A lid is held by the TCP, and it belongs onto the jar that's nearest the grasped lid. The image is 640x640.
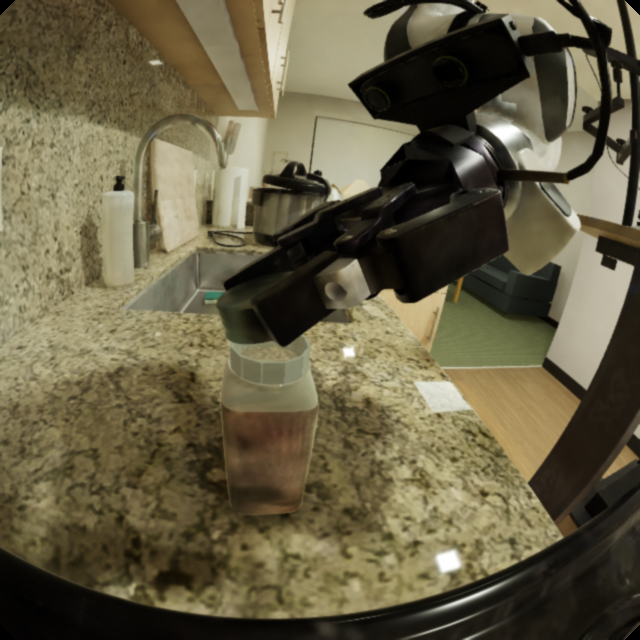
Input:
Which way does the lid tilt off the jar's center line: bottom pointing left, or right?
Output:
Right

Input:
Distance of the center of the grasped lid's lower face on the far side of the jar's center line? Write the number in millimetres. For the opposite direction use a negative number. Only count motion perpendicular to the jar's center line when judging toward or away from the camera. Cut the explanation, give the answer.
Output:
-0.2

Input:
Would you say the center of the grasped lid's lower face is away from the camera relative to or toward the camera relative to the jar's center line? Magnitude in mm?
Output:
0.2 mm toward

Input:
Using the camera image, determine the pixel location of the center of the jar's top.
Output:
(270, 342)

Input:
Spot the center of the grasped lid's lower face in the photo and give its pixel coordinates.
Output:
(271, 320)

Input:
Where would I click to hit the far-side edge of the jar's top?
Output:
(271, 325)

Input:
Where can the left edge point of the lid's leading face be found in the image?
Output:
(226, 331)

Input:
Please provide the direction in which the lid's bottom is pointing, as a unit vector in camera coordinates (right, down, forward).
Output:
[0.21, 0.89, 0.40]

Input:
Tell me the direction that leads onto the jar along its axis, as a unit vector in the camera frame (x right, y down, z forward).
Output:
[-0.12, 0.91, 0.39]

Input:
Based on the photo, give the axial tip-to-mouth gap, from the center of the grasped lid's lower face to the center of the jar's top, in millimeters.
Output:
11.7

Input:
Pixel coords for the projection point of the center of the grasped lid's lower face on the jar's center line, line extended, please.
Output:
(271, 319)

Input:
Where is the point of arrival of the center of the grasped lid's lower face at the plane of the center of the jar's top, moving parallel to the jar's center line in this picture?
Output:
(270, 342)

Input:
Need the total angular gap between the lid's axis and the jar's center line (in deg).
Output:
19
